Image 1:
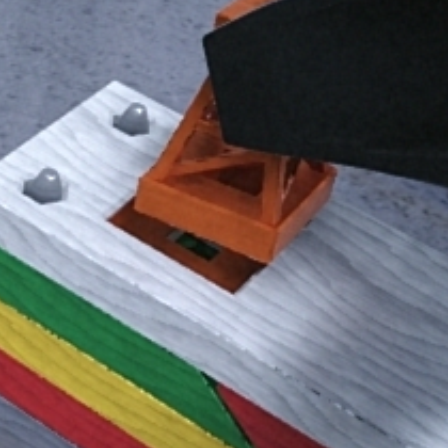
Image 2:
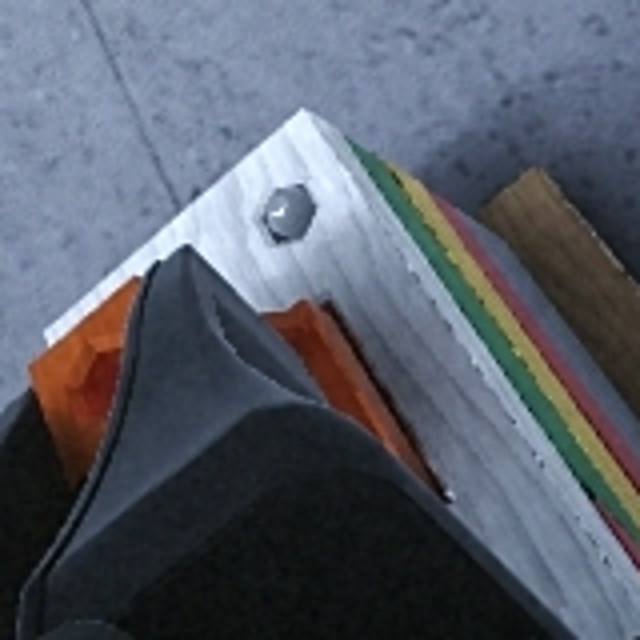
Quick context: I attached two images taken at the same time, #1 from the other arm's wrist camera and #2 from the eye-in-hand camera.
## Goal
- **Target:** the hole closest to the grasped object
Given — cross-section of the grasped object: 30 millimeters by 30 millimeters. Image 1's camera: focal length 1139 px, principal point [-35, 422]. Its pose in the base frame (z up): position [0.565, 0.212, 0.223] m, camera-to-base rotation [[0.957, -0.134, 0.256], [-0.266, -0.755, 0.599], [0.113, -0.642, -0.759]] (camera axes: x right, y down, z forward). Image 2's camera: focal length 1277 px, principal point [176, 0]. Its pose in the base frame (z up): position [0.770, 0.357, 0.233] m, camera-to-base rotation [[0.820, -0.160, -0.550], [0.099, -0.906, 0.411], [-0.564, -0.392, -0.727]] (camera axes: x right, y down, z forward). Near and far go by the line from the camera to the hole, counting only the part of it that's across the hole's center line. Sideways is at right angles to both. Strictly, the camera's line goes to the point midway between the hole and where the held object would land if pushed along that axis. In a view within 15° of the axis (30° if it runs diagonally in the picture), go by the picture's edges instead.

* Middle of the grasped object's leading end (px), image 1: [231, 206]
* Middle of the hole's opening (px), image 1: [206, 218]
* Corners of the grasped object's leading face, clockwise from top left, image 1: [131, 211], [199, 153], [329, 202], [268, 267]
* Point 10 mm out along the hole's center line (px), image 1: [220, 180]
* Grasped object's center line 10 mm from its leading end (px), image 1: [242, 163]
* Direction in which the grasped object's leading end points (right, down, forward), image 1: [-0.05, 0.73, 0.68]
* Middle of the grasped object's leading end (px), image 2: [297, 474]
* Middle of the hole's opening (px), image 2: [294, 459]
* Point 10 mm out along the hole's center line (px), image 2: [255, 449]
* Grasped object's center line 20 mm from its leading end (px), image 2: [211, 431]
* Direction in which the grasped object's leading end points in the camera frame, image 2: [0.57, 0.50, 0.65]
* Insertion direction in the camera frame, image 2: [0.56, 0.39, 0.73]
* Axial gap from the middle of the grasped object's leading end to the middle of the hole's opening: 0.0046 m
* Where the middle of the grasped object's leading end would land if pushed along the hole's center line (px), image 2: [314, 479]
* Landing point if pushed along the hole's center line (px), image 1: [225, 224]

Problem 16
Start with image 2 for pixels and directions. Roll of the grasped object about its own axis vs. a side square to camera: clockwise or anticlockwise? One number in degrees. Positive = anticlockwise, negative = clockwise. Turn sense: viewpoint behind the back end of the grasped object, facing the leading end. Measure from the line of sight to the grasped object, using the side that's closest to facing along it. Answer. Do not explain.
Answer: -32.2

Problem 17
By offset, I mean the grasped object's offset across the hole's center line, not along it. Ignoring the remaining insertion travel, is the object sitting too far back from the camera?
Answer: No.

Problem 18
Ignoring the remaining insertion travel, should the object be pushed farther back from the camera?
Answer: Yes.

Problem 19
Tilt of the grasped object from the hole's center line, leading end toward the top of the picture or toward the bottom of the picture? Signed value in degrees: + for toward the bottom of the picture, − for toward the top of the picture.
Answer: 6.8

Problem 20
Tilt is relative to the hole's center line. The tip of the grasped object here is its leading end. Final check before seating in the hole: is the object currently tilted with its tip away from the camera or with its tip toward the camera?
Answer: It is tilted with its tip 2.9° toward the camera.

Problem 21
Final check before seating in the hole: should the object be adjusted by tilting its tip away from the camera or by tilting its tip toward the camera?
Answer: It should be adjusted by tilting its tip 2.9° away from the camera.

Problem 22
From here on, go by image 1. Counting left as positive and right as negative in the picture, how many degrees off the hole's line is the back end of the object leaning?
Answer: 5.6°

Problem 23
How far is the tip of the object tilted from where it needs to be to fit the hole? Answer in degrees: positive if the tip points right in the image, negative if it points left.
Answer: +5.6°
